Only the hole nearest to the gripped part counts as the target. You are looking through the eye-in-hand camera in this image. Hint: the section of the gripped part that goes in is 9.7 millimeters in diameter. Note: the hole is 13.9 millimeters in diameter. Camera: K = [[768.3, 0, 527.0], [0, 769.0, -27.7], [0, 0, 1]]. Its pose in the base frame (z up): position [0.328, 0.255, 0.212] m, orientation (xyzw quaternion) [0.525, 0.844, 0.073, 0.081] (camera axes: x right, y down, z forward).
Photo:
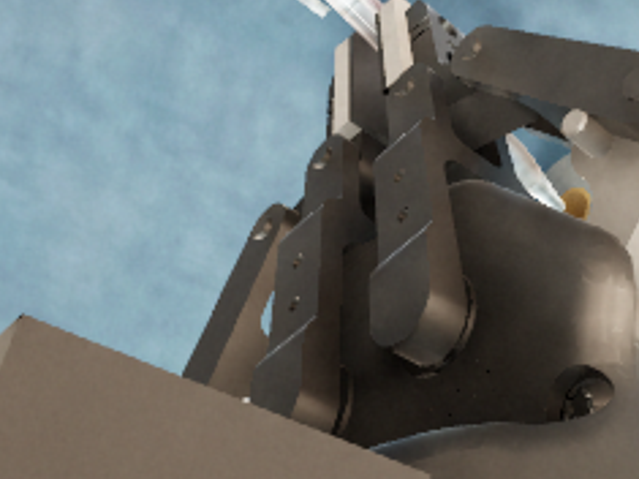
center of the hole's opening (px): (568, 213)
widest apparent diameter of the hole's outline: 50 px
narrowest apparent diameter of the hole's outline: 29 px
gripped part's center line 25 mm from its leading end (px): (502, 150)
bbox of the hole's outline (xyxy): [549, 191, 587, 236]
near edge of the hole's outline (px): (580, 222)
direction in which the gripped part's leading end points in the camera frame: [0.67, 0.72, 0.18]
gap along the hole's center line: 2 mm
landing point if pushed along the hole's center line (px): (567, 213)
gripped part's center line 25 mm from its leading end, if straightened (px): (502, 161)
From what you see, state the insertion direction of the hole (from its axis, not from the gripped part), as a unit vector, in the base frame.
[0.35, 0.90, -0.28]
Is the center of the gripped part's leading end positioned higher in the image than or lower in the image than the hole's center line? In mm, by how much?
0 mm
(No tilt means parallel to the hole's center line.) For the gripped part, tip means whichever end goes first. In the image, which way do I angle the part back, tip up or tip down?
Tip up
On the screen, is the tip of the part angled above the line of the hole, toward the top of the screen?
No
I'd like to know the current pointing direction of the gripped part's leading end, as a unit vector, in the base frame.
[0.37, 0.92, -0.07]
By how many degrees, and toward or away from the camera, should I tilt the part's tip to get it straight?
10.8 degrees, away from the camera.
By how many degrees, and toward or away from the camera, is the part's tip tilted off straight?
10.8 degrees, toward the camera.
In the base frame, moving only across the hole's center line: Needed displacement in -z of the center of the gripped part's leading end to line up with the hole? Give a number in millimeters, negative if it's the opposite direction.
0
